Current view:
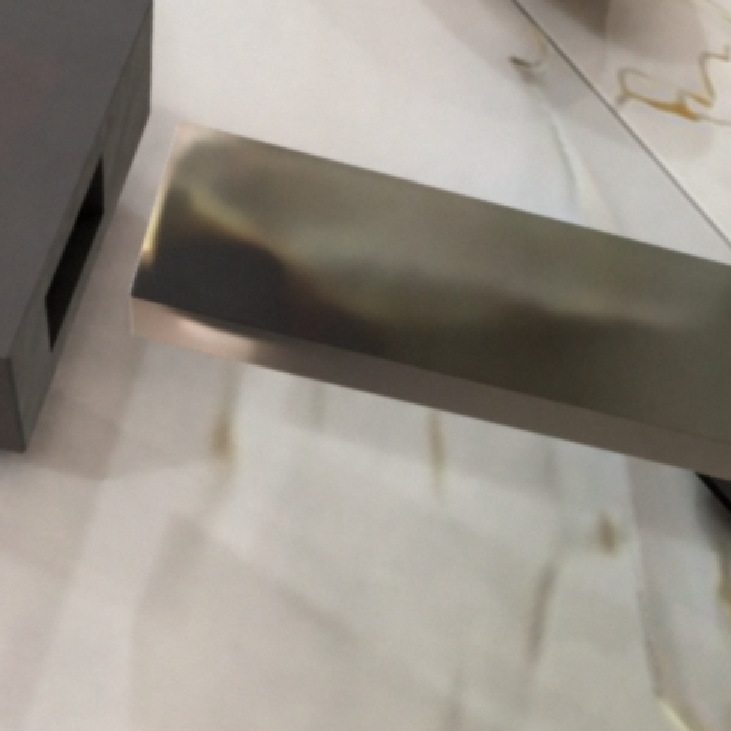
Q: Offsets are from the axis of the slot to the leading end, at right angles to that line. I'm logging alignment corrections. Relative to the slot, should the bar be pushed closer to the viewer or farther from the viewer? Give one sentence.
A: It should be pushed farther from the viewer.

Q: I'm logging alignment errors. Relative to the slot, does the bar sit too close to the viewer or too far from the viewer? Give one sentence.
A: It sits too close to the viewer.

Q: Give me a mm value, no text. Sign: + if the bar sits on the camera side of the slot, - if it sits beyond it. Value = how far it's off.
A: 10

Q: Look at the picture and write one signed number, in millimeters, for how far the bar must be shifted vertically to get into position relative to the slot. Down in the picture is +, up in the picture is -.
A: +7 mm
